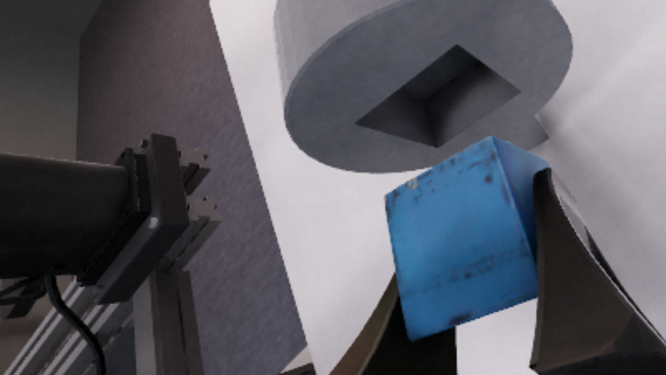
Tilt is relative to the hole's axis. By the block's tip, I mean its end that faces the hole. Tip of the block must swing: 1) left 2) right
1
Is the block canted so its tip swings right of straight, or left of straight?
Right
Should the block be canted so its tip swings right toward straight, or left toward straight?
Left
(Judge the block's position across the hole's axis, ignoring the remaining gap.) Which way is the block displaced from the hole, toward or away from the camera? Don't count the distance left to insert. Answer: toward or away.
away
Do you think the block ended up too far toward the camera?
No
